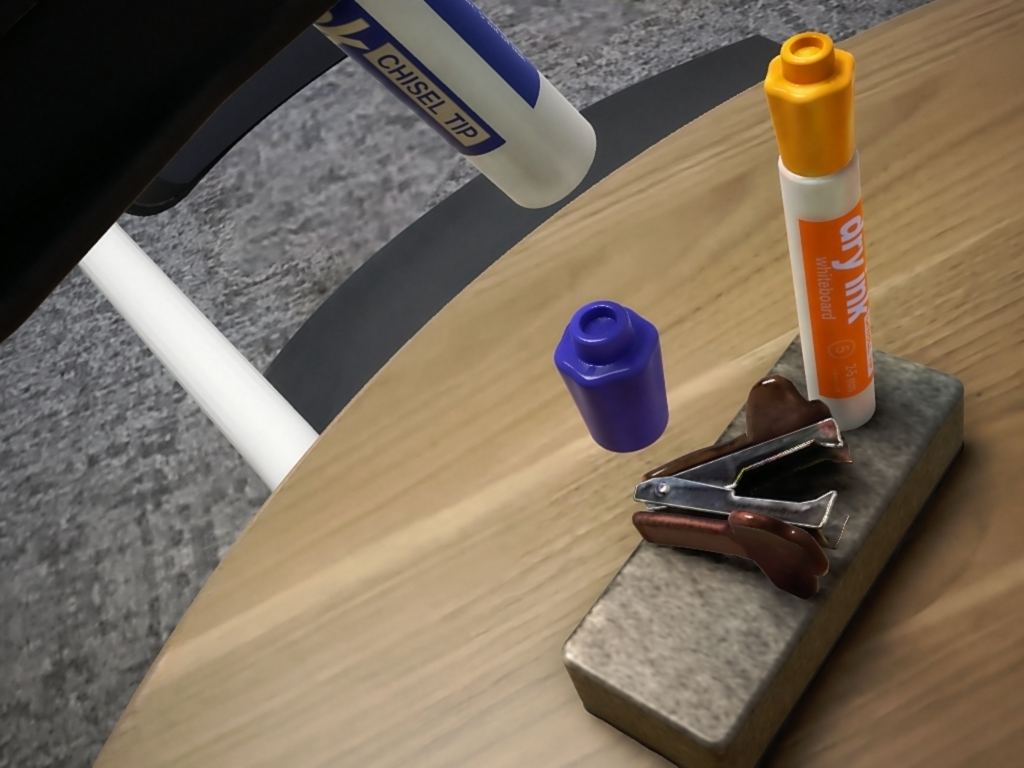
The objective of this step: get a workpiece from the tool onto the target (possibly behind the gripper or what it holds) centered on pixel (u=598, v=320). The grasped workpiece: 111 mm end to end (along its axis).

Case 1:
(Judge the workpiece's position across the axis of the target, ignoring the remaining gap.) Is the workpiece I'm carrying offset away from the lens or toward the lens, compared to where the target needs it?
It's offset away from the lens.
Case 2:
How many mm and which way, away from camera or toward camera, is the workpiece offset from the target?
7.7 mm away from the camera.
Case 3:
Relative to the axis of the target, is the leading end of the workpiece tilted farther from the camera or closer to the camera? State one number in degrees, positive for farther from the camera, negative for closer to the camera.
7
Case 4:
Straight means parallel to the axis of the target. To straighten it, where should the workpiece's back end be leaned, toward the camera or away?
It should be leaned away from the camera.
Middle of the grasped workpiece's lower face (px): [551, 162]
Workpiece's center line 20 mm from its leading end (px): [479, 93]
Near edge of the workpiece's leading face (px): [565, 198]
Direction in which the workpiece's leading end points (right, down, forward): [0.58, 0.40, 0.71]
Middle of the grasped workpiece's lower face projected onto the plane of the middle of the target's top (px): [591, 291]
